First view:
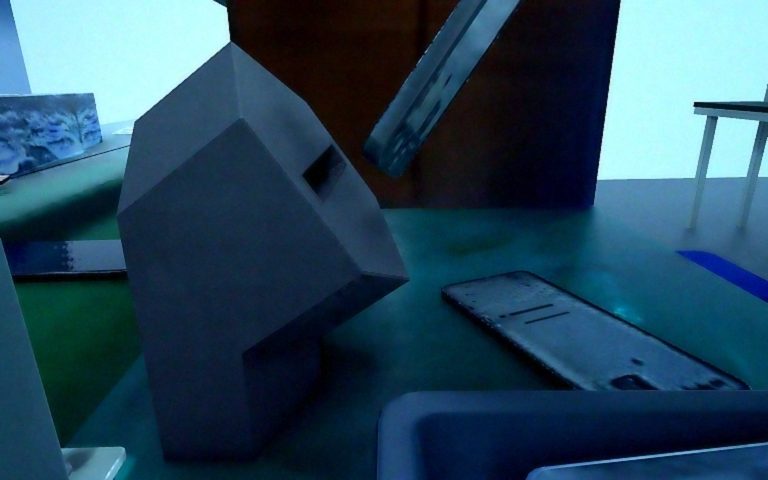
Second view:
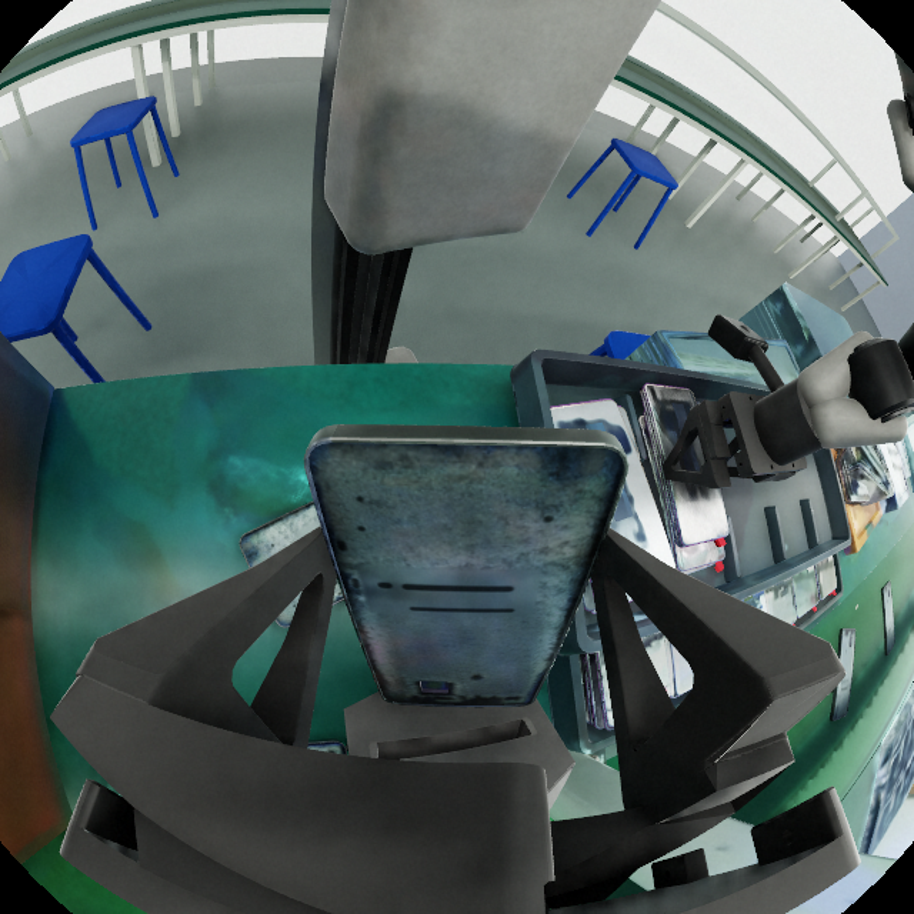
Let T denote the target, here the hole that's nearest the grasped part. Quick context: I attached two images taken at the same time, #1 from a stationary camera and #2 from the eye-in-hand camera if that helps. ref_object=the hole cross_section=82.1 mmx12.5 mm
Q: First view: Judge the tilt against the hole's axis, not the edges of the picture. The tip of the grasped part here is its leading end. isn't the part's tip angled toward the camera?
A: yes
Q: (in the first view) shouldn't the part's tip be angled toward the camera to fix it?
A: no
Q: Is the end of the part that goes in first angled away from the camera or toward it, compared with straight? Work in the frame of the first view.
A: toward
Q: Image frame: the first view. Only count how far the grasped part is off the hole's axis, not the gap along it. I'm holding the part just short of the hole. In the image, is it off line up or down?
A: down
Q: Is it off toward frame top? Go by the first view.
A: No
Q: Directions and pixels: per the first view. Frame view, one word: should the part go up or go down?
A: up
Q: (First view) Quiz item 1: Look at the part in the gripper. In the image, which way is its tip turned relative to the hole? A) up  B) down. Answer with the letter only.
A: B
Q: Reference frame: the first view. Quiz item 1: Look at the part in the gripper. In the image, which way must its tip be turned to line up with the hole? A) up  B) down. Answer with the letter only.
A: A
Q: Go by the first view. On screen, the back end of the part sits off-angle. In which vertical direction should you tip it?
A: Down
